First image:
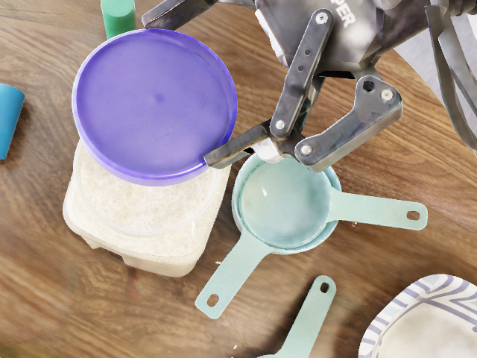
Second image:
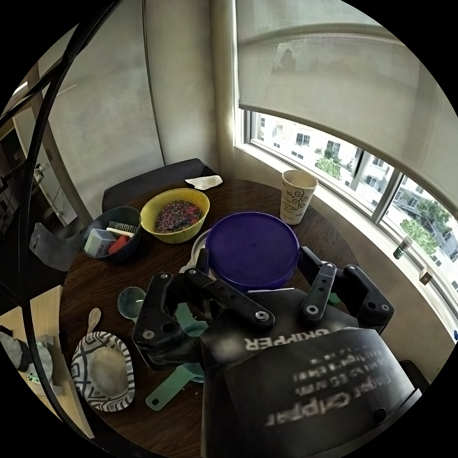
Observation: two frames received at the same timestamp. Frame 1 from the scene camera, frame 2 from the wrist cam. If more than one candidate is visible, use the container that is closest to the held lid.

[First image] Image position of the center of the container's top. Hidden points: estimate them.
x=149, y=162
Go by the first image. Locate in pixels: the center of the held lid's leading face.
x=156, y=110
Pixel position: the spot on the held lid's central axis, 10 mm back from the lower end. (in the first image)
x=156, y=103
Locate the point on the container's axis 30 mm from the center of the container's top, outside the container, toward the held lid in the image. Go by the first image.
x=147, y=146
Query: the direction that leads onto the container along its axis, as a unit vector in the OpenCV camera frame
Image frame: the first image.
[-0.13, 0.26, 0.96]
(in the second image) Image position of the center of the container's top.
x=228, y=250
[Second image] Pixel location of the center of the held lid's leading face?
x=252, y=252
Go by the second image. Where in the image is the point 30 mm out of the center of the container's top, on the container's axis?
x=228, y=232
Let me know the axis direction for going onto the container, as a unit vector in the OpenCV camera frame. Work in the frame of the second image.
[0.02, 0.70, 0.71]
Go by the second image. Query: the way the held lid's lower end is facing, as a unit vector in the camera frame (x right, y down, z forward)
[0.02, 0.69, 0.72]
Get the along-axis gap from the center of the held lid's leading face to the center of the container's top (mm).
15.1
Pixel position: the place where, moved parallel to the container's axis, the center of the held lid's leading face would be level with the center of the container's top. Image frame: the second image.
x=251, y=260
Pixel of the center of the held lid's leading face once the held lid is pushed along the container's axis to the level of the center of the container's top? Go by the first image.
x=156, y=119
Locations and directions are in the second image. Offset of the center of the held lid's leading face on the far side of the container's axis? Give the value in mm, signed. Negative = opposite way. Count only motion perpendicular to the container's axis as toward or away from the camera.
-12.2
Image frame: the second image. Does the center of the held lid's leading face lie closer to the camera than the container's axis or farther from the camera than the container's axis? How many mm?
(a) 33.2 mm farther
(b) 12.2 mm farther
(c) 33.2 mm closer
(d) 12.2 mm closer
d
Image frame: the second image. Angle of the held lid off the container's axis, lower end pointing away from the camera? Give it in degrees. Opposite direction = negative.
1.1
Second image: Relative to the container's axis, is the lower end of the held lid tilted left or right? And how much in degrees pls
0.1° left
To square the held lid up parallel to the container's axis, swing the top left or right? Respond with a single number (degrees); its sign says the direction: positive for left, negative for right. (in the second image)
0.1
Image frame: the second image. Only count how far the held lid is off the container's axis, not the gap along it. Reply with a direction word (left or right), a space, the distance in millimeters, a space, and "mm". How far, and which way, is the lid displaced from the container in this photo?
right 25.7 mm
